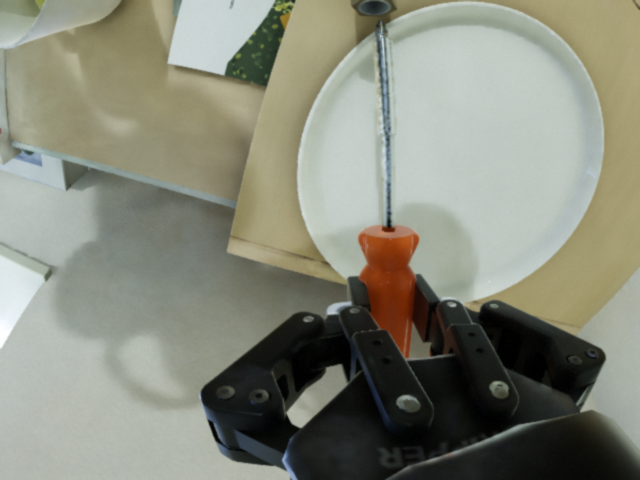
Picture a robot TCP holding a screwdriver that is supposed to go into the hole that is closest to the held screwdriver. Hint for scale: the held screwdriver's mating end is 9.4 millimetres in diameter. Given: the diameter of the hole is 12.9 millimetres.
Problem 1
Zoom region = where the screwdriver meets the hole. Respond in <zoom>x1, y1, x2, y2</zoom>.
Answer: <zoom>320, 0, 420, 100</zoom>
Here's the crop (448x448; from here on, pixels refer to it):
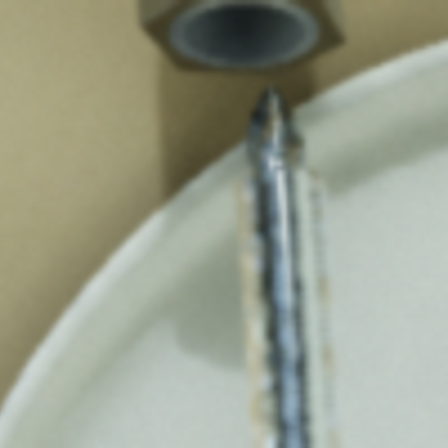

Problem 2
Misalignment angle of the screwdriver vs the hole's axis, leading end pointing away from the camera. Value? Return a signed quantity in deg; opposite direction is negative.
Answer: -6

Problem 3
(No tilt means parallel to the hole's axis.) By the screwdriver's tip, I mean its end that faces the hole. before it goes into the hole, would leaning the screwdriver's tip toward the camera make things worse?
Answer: yes

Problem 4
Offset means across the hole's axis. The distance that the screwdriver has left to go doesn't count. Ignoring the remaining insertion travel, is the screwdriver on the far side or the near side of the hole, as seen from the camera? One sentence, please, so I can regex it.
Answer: It is on the far side.

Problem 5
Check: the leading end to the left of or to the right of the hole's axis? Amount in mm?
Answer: Right, 2.3 mm

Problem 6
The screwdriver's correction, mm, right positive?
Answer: -2.3 mm

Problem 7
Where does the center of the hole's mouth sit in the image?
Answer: (244, 33)

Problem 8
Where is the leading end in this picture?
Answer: (270, 88)

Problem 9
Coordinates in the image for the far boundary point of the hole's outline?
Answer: (247, 61)

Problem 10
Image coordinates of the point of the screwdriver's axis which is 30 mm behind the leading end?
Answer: (290, 345)

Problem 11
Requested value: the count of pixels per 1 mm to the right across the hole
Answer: 9.5

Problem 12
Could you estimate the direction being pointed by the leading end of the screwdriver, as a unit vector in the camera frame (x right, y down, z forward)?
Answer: [-0.05, -0.95, -0.30]

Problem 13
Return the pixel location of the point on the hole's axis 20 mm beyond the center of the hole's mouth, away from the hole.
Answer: (256, 192)

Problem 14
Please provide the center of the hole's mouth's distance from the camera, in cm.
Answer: 16.0 cm

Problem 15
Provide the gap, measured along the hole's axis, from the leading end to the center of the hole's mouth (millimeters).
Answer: 5.6 mm

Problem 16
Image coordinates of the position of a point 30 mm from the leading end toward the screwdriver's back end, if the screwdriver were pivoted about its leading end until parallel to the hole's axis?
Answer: (288, 338)

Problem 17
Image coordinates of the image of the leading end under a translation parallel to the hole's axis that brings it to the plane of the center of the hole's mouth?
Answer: (266, 45)

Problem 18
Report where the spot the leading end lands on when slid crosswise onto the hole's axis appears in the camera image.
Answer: (247, 76)
